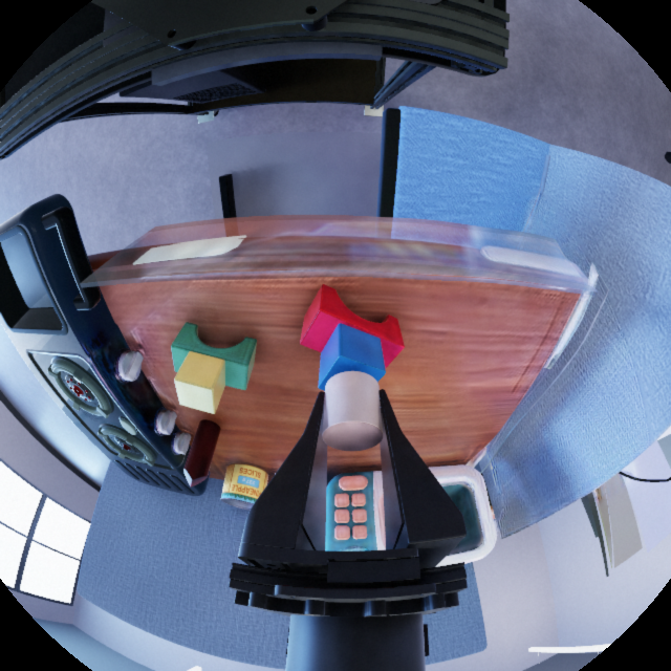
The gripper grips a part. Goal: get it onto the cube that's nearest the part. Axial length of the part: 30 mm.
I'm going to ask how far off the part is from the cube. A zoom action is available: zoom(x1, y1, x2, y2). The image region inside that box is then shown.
zoom(280, 320, 420, 460)
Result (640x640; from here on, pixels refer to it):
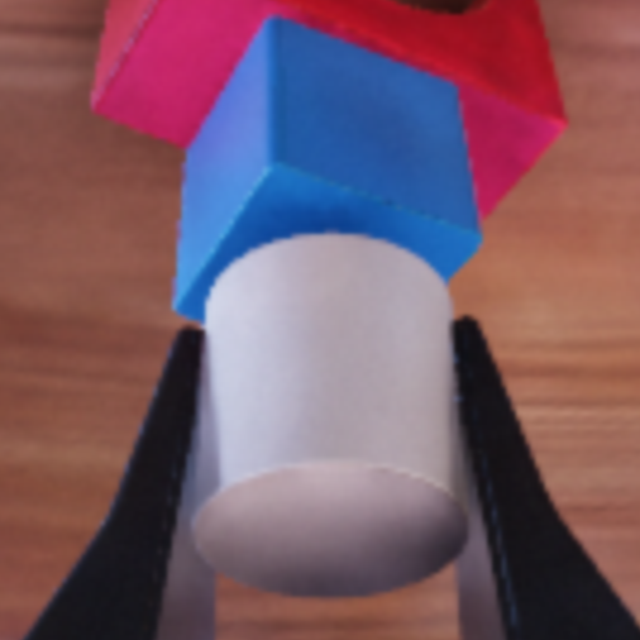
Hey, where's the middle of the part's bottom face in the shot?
(329, 314)
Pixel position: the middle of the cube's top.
(325, 278)
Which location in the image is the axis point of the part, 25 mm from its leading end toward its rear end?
(330, 498)
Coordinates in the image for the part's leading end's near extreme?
(326, 231)
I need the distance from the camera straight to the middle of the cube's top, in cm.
16.0 cm
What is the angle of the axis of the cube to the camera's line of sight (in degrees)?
48°
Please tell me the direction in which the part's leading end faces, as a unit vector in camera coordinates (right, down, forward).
[0.03, -0.64, 0.77]
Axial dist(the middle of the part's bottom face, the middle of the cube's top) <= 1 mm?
No
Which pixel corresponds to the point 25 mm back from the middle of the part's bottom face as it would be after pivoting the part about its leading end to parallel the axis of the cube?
(333, 496)
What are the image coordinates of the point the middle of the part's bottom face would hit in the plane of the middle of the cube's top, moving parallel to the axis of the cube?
(327, 260)
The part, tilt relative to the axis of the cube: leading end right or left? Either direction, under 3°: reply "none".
none
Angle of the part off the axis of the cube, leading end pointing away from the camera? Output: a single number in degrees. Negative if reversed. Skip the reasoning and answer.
-1
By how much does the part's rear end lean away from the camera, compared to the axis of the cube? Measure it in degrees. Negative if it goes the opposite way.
1
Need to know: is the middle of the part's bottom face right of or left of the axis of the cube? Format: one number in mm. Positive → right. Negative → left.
0.4
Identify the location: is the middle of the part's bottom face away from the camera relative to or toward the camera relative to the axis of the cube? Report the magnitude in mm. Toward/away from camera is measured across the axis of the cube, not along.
Toward, 3.2 mm
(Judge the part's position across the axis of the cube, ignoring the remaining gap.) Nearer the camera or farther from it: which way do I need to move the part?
Farther from it.
